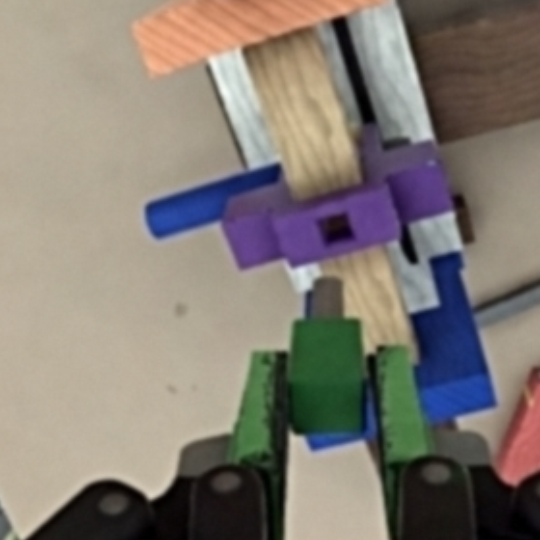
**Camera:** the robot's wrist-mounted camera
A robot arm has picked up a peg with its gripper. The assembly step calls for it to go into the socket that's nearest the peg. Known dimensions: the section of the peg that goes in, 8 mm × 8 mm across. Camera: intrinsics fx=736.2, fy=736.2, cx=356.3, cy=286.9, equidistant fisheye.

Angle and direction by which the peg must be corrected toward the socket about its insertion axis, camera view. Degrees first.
16° counterclockwise
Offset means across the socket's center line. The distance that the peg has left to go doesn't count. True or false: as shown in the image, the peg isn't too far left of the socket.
False
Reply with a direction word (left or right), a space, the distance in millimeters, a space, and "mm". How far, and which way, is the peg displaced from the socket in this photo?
left 2.1 mm
